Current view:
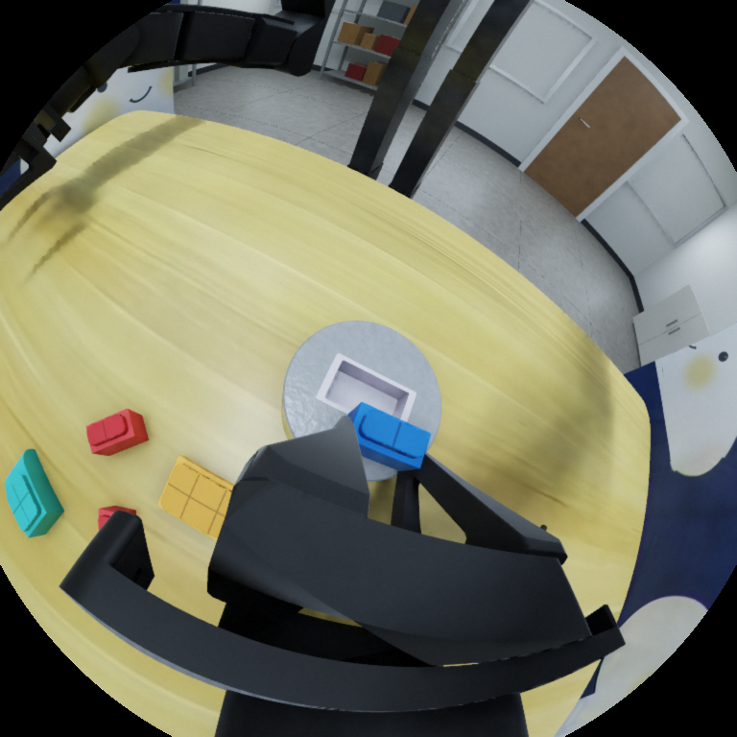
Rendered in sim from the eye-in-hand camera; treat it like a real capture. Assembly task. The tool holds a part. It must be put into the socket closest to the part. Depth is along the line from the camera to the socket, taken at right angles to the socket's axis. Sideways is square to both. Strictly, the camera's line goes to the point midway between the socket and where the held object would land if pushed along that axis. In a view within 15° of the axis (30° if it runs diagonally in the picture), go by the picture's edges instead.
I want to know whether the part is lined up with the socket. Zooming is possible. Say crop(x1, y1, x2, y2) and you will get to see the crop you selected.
crop(240, 280, 490, 530)
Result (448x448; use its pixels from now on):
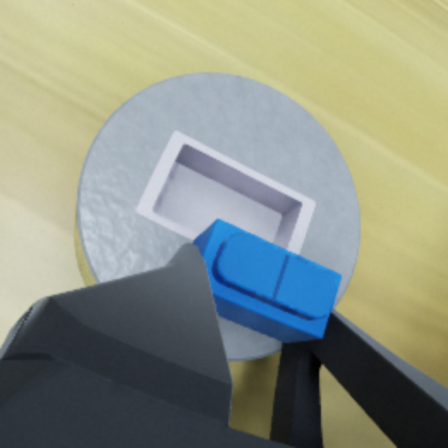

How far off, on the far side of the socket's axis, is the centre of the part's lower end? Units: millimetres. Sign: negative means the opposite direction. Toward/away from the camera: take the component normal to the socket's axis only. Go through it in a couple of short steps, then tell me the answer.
Leading end at (241, 292), socket at (231, 207)
Gap along the axis ≈ 3.9 mm
Pushed straight in, it lands at (236, 293)
Its miss has a component of 36.4 px nearer to the camera
Scale that way ≈ 3.66 px/mm
Offset = 36.4 / 3.66 = 9.9 mm
Answer: -9.9

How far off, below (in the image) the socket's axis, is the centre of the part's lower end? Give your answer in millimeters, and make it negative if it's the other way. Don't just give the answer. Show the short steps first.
Leading end at (241, 292), socket at (231, 207)
Gap along the axis ≈ 3.9 mm
Pushed straight in, it lands at (236, 293)
Its miss has a component of 78.7 px toward the bottom of the picture
Scale that way ≈ 3.91 px/mm
Offset = 78.7 / 3.91 = 20.1 mm
Answer: 20.1

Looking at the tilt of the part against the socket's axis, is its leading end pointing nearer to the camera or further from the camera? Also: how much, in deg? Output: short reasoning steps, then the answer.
Leading end at (241, 292)
20 mm back along its center line: (273, 279)
If it were straight, that would be at (272, 283)
The difference has a component of 2.4 px further from the camera
At about 4.41 px/mm, that's 2.4 / 4.41 = 0.5 mm
Its rear end leans asin(0.5 / 20) = 1° that way, so its leading end points nearer to the camera
Answer: 1 deg nearer

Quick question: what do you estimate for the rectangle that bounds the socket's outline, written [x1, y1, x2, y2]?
[151, 142, 303, 271]

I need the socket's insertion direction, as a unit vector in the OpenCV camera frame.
[-0.30, 0.33, 0.89]

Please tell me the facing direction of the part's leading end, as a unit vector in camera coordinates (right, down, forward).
[-0.31, 0.37, 0.88]
